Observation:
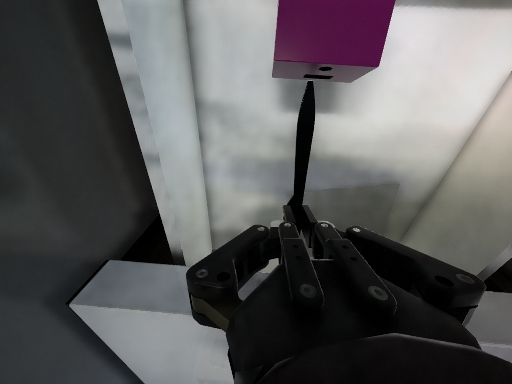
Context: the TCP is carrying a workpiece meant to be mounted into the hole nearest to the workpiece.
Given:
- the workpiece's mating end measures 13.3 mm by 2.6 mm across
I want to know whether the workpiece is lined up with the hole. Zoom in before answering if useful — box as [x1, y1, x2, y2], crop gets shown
[260, 60, 360, 160]
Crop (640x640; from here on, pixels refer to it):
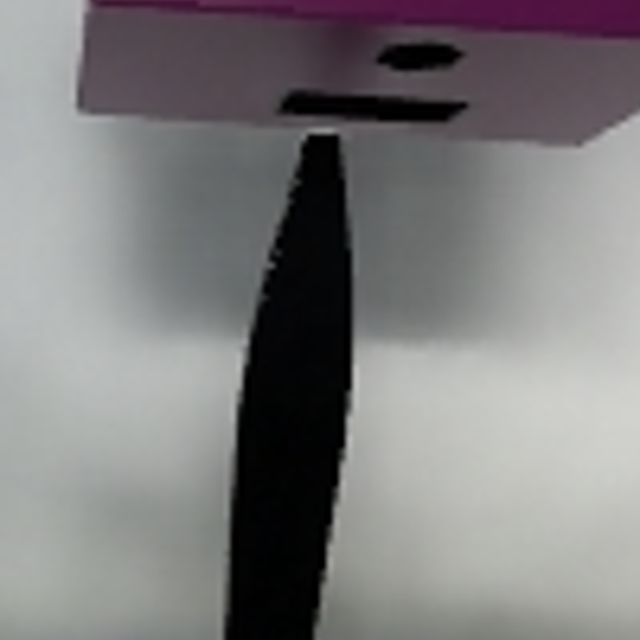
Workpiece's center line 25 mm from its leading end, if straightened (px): (287, 374)
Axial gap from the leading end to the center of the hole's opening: 2 mm

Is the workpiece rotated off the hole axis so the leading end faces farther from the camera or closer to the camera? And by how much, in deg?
2.1° closer

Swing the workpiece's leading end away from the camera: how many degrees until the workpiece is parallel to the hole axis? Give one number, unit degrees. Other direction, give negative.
2.1
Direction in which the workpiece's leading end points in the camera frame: [0.01, -0.94, -0.34]

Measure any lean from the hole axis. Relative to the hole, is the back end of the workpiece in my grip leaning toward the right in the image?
Yes

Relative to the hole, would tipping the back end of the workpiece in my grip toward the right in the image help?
No
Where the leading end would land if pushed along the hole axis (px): (325, 113)

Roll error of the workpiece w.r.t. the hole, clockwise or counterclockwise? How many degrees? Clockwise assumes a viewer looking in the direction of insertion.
1.6° clockwise

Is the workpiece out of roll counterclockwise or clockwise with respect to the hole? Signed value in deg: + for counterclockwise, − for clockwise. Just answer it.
-1.6
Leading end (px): (322, 135)

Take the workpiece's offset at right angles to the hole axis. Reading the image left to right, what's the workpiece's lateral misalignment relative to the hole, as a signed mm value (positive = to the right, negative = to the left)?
-5 mm

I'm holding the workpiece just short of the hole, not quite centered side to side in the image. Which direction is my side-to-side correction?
Rightward.
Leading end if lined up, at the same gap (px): (365, 131)
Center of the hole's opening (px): (369, 108)

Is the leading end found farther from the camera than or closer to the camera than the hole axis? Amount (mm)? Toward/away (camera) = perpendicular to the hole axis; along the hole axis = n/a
Unclear from this view: somewhere between 0 mm and 10 mm farther. I'd look again from closer, or from another side.
